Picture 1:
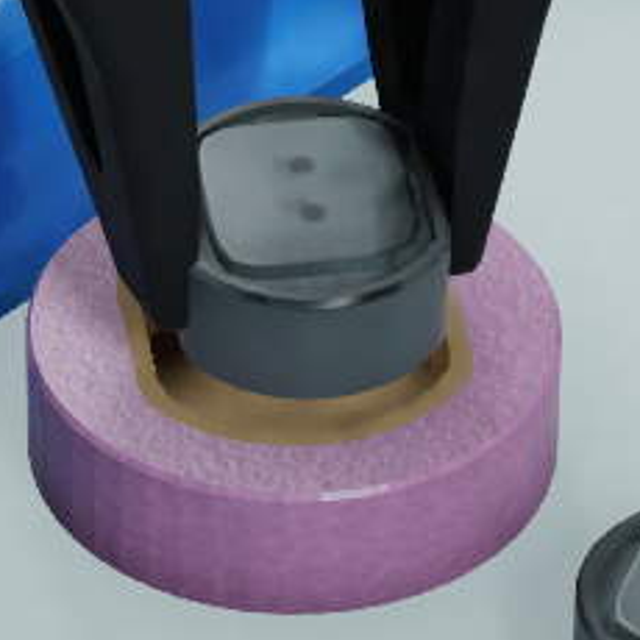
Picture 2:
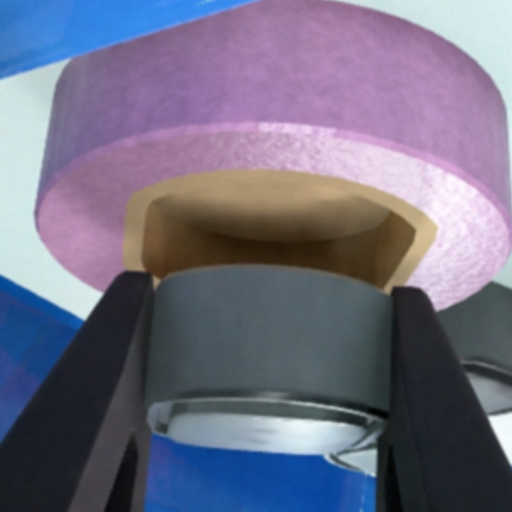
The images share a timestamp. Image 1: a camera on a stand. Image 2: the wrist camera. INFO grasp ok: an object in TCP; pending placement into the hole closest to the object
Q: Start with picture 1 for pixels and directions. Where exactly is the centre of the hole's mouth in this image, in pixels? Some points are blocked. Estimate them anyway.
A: (293, 322)

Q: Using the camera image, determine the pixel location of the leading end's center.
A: (303, 300)

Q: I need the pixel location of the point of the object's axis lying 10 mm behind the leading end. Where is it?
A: (306, 220)

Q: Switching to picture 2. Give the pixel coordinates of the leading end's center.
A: (271, 303)

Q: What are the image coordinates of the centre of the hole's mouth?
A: (273, 251)

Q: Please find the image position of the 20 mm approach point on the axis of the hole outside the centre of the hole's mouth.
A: (262, 441)

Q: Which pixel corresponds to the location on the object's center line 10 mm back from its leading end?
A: (265, 398)

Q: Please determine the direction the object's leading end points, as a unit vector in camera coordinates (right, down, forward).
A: [0.05, -0.93, 0.38]

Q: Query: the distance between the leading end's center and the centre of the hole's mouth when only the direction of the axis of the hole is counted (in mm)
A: 4.7

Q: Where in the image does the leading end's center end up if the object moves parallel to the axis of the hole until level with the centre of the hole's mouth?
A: (273, 261)

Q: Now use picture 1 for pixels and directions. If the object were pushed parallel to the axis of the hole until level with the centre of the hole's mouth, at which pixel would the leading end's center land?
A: (303, 340)

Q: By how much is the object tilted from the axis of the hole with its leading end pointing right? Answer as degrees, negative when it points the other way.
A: -1

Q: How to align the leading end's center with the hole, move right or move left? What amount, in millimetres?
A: 0.9 mm left

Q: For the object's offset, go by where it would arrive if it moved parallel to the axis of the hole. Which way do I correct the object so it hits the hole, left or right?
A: left

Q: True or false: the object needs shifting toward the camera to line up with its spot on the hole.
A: False

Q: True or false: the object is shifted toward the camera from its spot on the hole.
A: True

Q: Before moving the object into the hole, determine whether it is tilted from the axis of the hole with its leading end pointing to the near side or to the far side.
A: far side

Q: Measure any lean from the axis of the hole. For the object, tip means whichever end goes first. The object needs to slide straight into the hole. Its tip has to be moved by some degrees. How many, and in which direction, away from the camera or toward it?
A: 5 degrees, toward the camera.

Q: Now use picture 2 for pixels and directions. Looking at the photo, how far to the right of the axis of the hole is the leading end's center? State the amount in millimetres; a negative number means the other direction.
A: 0.1
